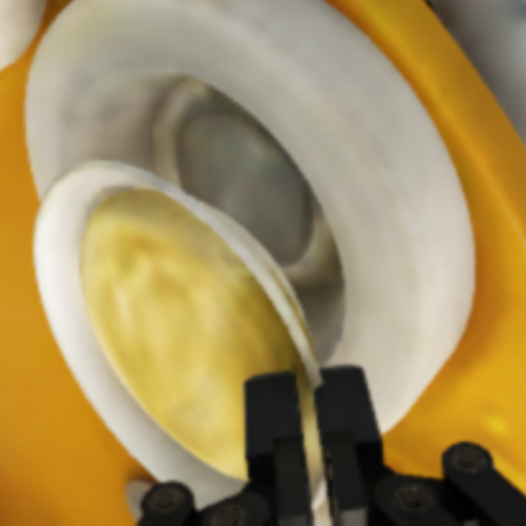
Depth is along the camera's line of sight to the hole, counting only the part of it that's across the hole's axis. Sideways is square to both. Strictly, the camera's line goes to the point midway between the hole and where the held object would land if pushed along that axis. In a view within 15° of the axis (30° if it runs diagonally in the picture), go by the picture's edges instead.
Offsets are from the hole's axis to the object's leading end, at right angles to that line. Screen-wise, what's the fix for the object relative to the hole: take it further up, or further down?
Take it further up on the screen.

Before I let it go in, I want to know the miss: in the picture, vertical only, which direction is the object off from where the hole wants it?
Down

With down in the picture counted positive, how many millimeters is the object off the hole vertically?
13.6 mm
